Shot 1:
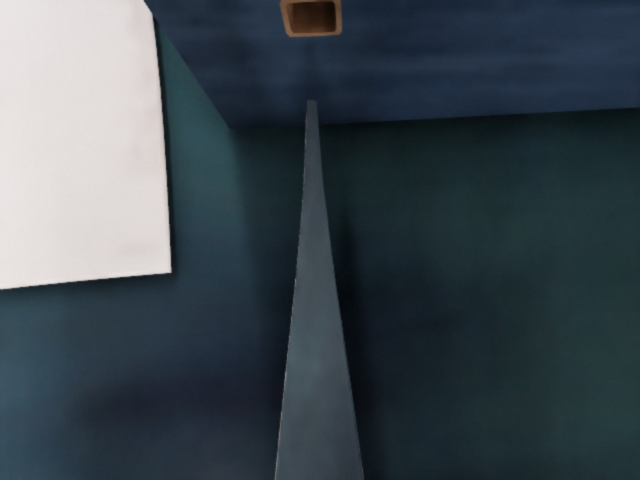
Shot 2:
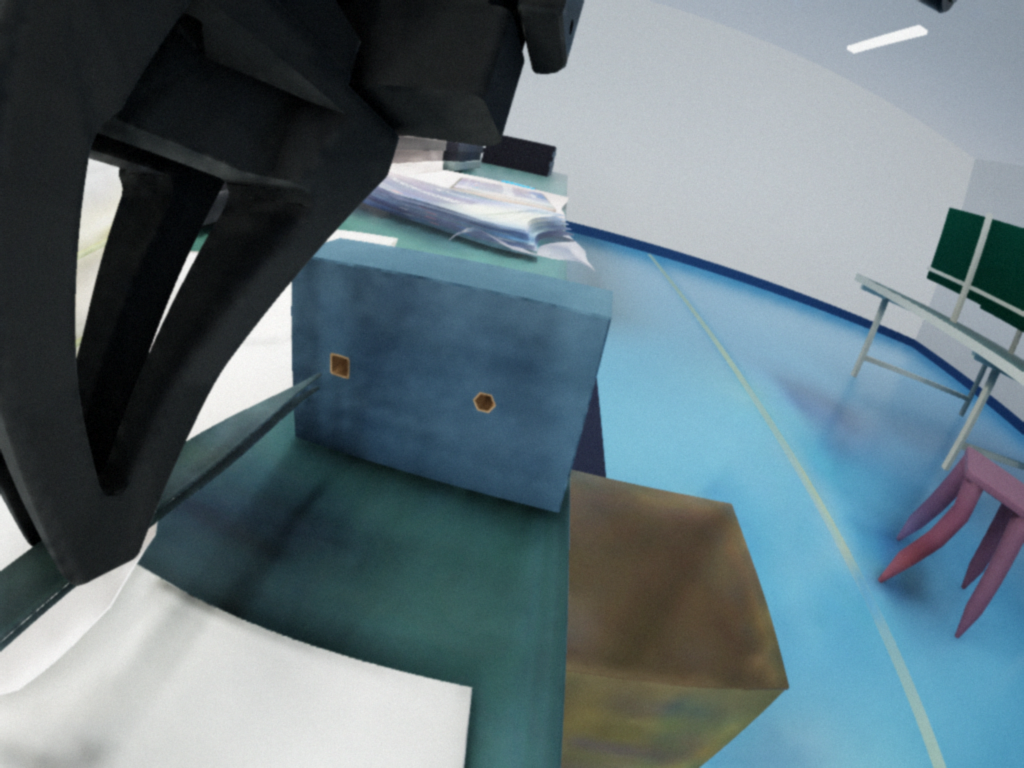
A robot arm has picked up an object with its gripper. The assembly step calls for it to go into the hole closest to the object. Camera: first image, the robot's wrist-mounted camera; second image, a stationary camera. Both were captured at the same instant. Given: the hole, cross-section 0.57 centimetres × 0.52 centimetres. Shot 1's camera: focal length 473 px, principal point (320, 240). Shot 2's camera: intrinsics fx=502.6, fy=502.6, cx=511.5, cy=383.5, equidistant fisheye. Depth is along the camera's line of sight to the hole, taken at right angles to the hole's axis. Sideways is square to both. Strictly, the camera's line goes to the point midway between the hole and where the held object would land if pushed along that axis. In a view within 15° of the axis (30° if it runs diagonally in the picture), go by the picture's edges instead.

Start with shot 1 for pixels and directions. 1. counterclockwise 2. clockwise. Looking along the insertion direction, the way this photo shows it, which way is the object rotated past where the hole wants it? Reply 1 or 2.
2

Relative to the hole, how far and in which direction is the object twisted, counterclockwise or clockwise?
It's twisted 7.3° clockwise.

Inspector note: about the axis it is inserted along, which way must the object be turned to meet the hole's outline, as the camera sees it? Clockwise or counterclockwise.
counterclockwise

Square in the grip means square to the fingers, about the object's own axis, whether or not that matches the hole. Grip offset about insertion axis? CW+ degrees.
+5.7°

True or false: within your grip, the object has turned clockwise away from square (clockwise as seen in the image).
True

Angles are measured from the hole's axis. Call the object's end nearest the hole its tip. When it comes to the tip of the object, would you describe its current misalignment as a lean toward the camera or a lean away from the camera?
Away
